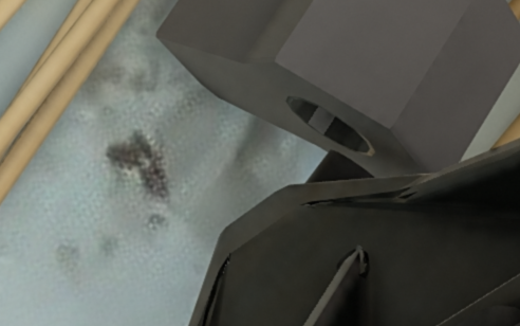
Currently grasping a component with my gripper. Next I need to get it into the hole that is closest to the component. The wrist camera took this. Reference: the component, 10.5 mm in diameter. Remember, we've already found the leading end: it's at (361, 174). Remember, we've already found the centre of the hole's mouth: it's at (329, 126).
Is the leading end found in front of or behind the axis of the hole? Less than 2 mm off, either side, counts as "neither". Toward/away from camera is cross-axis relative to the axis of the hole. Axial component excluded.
In front
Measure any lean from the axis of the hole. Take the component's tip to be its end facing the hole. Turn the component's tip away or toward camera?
away
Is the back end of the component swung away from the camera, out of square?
Yes
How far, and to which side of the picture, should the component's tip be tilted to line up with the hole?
5° to the left
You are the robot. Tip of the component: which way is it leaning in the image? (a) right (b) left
a
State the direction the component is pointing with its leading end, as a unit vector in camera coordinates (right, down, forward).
[0.62, -0.78, 0.12]
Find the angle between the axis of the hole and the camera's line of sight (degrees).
76°
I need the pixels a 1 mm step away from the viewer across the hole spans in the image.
1.8
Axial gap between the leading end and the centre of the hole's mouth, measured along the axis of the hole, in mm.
4.1 mm
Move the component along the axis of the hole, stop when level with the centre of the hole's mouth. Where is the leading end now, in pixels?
(378, 148)
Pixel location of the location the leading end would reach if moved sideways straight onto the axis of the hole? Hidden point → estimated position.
(313, 151)
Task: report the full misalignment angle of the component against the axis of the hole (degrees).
6°
